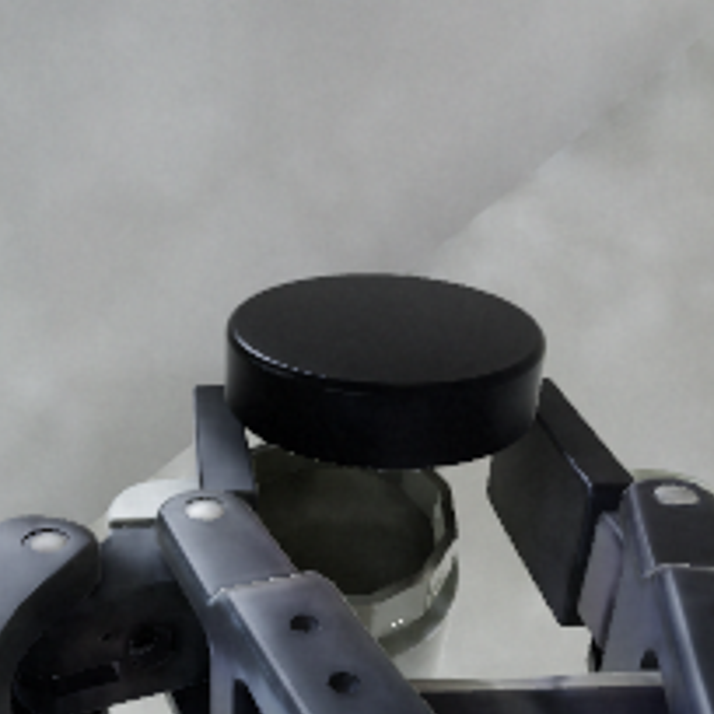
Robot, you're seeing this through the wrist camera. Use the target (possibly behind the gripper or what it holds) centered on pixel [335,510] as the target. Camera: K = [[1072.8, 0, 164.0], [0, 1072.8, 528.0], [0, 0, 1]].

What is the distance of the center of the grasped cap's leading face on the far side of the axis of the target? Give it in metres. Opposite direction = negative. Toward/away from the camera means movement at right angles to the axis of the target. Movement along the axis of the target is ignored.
0.0042

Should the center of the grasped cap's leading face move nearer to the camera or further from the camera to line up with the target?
Nearer

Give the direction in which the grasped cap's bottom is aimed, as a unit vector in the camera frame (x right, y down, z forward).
[0.02, 0.85, 0.53]

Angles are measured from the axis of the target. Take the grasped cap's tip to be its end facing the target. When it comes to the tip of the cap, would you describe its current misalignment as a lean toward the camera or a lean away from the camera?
Toward

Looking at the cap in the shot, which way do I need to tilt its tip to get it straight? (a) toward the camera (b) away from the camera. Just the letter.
b

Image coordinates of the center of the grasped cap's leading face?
(376, 398)

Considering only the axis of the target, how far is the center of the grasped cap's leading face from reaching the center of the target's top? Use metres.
0.0213 m

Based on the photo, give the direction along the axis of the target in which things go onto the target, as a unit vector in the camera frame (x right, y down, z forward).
[0.07, 0.65, 0.76]
